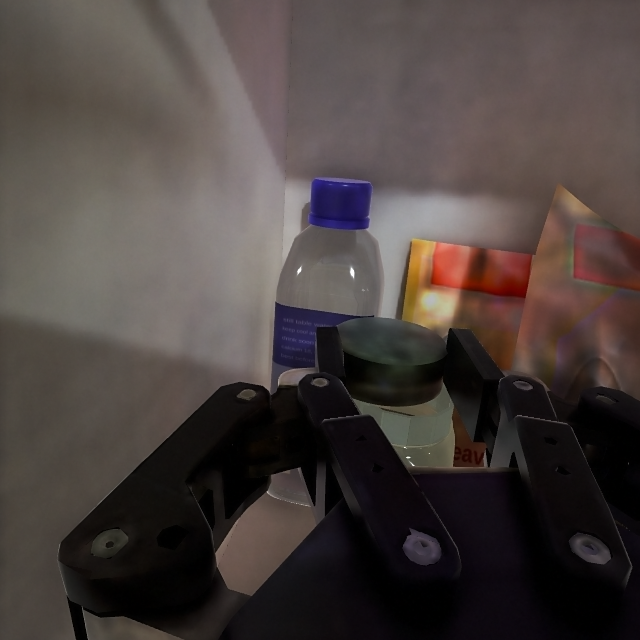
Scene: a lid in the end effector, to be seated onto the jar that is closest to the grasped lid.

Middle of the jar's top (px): (403, 390)
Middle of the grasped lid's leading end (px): (382, 376)
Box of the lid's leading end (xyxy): [324, 352, 442, 406]
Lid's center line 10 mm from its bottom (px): (386, 352)
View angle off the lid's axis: 64°
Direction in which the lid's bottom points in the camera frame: [-0.08, 0.94, 0.34]
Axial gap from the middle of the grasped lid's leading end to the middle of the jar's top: 6.1 mm
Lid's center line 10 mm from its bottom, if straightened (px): (385, 352)
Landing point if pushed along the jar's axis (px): (380, 390)
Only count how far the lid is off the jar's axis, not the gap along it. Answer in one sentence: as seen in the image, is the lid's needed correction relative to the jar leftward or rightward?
Its needed correction is rightward.
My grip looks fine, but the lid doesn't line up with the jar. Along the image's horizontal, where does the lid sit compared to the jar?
To the left of it.
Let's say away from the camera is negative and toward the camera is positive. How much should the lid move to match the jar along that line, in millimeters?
-2.7 mm
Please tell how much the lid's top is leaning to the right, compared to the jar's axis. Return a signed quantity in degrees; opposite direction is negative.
0
